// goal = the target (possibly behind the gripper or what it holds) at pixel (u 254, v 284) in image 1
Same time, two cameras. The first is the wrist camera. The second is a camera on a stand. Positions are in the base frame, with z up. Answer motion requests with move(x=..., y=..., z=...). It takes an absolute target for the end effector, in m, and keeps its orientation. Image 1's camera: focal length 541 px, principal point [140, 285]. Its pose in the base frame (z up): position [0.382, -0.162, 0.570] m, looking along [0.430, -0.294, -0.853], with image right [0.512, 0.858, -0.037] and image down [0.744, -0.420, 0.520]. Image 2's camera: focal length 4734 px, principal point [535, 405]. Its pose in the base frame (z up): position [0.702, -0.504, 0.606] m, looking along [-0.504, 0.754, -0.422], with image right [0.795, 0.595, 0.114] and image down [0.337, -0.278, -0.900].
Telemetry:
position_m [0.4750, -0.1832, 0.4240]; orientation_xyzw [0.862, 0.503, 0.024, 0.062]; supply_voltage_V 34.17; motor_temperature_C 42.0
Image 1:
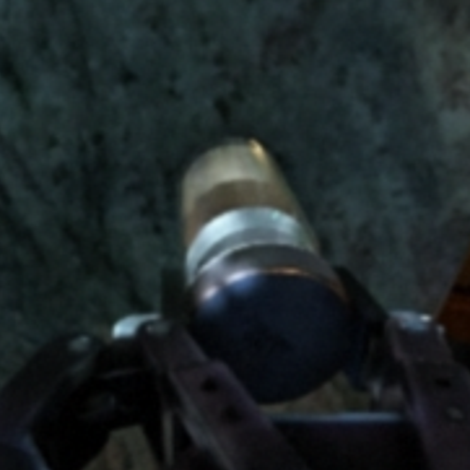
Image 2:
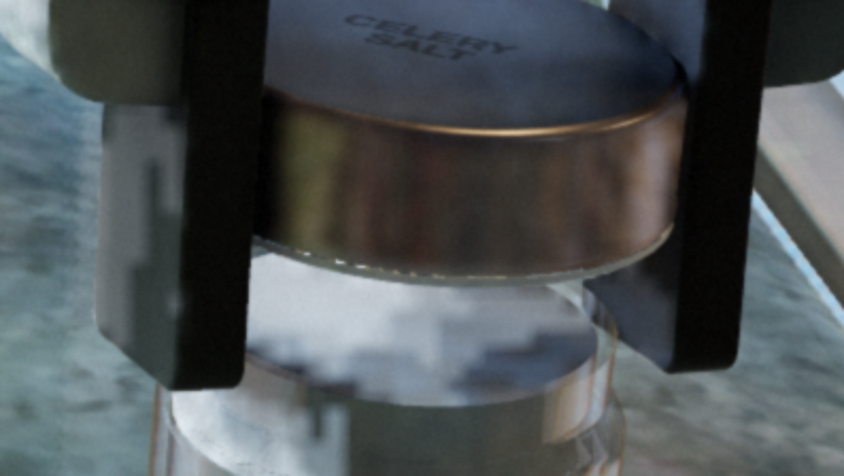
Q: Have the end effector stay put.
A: move(x=0.4750, y=-0.1832, z=0.4240)
